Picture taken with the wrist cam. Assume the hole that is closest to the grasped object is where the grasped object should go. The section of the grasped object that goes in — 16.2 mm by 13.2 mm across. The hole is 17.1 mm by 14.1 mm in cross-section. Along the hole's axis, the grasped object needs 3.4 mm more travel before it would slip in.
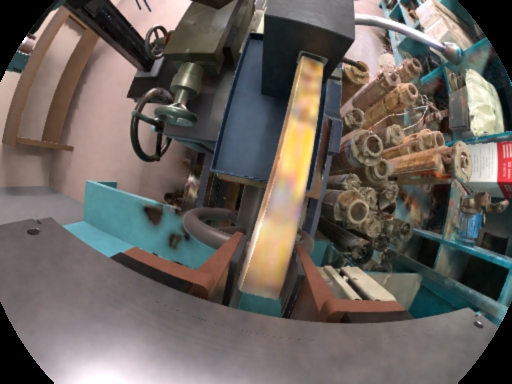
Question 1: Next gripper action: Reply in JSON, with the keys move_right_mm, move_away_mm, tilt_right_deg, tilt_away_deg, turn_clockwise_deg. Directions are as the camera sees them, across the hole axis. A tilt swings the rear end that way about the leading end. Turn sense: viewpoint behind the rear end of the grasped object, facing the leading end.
{"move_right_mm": 0.6, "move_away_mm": 0.3, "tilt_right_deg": 0, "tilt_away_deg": 8, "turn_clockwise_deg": -5}
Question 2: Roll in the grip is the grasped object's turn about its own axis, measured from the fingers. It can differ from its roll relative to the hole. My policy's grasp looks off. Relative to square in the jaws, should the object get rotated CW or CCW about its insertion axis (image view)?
CCW
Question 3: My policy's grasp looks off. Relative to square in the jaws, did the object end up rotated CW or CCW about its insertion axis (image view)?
CW
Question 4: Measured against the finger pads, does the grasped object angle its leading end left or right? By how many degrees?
right, 1 deg
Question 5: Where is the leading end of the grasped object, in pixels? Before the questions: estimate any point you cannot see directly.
[310, 64]
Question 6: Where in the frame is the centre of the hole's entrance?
[311, 61]
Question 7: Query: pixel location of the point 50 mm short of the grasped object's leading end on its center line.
[299, 123]
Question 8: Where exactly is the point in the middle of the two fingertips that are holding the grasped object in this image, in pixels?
[264, 260]
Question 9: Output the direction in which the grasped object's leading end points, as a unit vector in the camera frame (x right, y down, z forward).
[0.25, -0.96, 0.10]
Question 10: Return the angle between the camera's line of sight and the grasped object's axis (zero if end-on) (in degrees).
43 deg
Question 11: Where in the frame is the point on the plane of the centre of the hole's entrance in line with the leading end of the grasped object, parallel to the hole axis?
[310, 60]
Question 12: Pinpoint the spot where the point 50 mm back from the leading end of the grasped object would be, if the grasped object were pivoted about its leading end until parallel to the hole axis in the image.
[297, 127]
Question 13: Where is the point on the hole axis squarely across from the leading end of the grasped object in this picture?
[311, 64]
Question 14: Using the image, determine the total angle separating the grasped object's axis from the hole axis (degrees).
8 deg
